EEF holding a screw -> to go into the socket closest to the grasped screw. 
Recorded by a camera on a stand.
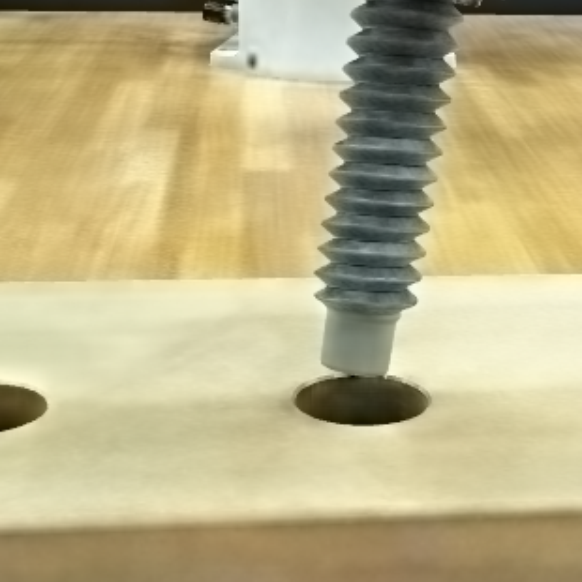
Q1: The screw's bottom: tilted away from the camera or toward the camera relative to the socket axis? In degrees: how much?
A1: 11° toward

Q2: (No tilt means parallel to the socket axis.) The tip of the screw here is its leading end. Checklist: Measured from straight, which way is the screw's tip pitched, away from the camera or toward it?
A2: The tip is pitched 11° toward the camera.

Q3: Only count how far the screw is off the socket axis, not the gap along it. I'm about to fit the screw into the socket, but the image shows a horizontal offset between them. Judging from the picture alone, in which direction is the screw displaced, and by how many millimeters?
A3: Left, 0.9 mm.

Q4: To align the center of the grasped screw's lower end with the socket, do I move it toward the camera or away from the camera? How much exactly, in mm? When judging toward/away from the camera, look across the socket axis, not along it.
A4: 1.5 mm away

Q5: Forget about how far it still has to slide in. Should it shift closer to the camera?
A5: No

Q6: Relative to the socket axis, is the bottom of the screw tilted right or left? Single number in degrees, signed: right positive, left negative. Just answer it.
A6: -8

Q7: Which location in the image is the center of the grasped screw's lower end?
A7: (353, 370)

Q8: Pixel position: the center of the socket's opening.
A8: (361, 398)

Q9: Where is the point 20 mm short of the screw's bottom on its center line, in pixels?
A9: (383, 170)

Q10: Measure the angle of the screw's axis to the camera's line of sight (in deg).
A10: 81

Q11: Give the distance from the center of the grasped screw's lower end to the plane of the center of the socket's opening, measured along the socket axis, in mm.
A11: 3.7

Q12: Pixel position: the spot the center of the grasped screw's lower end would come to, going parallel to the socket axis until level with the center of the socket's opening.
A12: (353, 403)

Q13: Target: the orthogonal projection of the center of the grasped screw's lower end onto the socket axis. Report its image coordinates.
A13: (362, 365)

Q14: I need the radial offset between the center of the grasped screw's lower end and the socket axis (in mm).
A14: 1.8

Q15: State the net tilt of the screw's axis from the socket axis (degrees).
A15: 14
